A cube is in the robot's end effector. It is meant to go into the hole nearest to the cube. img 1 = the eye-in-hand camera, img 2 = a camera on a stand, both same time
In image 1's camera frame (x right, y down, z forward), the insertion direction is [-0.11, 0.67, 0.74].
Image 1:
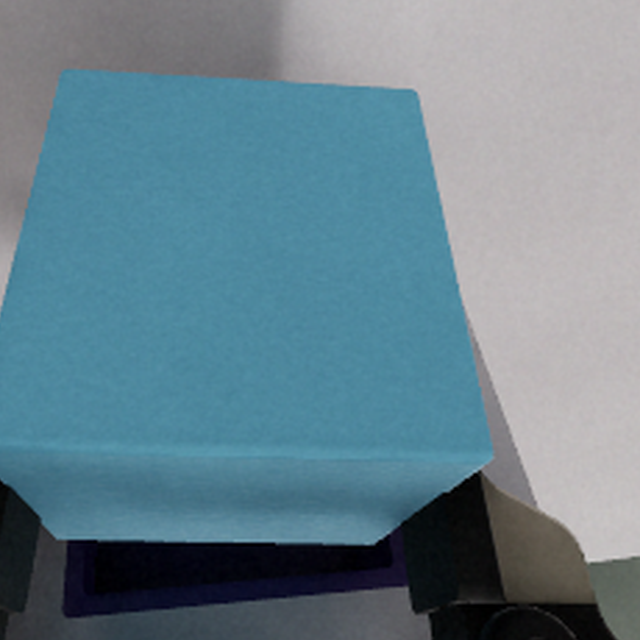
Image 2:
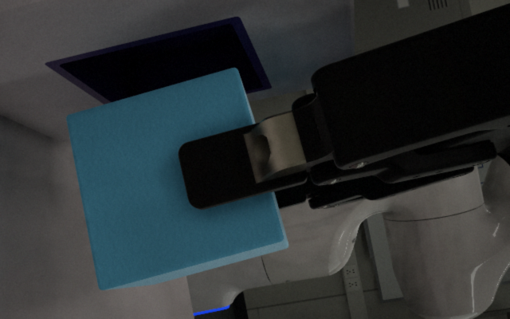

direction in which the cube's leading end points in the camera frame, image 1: [-0.08, 0.59, 0.80]
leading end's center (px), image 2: (171, 115)
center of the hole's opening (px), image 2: (173, 77)
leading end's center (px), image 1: (222, 383)
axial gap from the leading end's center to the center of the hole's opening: 14.1 mm
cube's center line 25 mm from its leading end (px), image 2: (186, 175)
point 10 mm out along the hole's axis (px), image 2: (176, 101)
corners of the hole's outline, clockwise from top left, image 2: (57, 64), (231, 23), (263, 87), (131, 116)
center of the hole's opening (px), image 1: (231, 425)

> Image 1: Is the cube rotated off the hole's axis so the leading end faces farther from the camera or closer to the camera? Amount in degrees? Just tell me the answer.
6° farther

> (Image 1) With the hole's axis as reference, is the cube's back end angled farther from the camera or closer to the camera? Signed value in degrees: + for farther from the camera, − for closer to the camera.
-6
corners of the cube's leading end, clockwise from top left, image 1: (99, 254), (349, 265), (377, 545), (52, 540)

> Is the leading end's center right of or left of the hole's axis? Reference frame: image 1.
left

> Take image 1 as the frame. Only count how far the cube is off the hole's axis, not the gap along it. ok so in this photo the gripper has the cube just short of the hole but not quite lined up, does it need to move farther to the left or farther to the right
farther to the right
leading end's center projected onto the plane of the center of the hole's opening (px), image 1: (217, 411)
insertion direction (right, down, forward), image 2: [-0.16, -0.96, 0.24]
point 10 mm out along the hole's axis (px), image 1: (235, 406)

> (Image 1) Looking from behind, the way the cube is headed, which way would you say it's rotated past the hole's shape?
Clockwise.

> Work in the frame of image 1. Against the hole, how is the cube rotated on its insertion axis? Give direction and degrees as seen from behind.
Clockwise 5°

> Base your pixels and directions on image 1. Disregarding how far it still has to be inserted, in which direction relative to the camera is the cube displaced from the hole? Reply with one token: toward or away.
away
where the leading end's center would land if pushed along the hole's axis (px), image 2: (167, 81)
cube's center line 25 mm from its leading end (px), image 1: (228, 333)
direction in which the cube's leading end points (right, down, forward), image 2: [-0.26, -0.94, 0.22]
